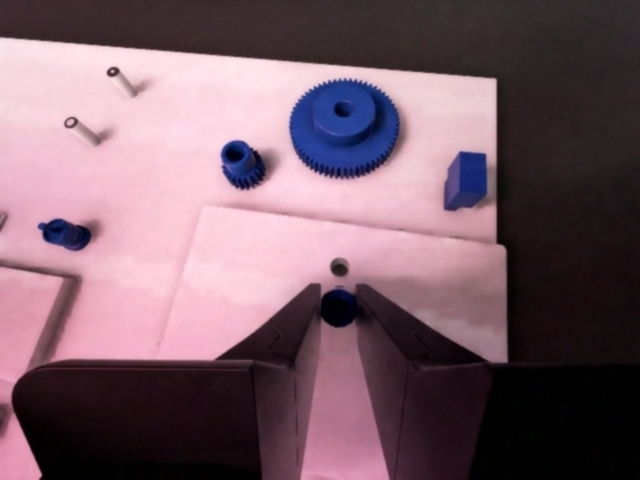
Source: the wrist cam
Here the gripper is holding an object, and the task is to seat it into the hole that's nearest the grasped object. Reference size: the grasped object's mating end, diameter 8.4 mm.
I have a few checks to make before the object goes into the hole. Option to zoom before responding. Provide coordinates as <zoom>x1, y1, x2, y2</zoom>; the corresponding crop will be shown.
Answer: <zoom>280, 220, 400, 340</zoom>
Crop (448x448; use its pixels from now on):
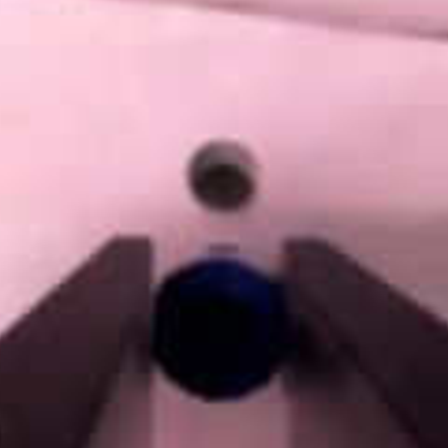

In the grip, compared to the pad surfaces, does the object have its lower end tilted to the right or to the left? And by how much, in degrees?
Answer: right, 4°

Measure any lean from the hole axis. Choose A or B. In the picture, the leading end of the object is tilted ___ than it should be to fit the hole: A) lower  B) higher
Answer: B

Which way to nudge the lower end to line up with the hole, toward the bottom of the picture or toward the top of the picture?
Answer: up

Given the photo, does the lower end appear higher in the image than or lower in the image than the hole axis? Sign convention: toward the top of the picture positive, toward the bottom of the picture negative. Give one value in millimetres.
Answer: -14.2

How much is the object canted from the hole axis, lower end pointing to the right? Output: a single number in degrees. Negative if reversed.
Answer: 1
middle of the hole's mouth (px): [224, 174]
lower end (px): [222, 280]
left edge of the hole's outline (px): [188, 175]
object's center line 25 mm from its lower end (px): [220, 320]
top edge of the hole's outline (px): [223, 139]

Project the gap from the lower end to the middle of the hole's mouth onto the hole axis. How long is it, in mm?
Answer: Unclear when looking along the axis: roughly 6 to 21 mm. A side view would help.
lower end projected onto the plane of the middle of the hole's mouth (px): [221, 288]
